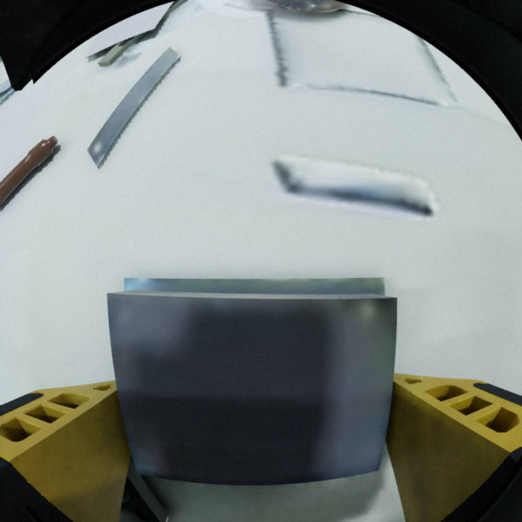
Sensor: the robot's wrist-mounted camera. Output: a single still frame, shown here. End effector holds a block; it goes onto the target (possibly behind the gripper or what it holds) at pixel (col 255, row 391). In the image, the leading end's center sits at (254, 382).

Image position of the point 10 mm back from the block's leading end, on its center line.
(254, 393)
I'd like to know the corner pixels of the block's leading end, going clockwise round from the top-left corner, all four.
(132, 290), (373, 288), (361, 444), (149, 446)
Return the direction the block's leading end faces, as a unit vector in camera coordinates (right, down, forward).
[-0.02, 0.05, 1.00]
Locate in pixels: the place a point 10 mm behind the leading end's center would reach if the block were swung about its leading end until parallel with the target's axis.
(254, 391)
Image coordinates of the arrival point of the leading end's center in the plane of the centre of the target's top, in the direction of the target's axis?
(254, 372)
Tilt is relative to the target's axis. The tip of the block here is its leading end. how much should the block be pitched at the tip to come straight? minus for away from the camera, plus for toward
-4°
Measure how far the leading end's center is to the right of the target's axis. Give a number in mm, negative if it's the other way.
-0.4
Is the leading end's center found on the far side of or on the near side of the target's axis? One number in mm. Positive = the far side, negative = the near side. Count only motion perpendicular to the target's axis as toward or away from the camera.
-9.2
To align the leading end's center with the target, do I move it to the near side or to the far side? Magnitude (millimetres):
9.2 mm to the far side
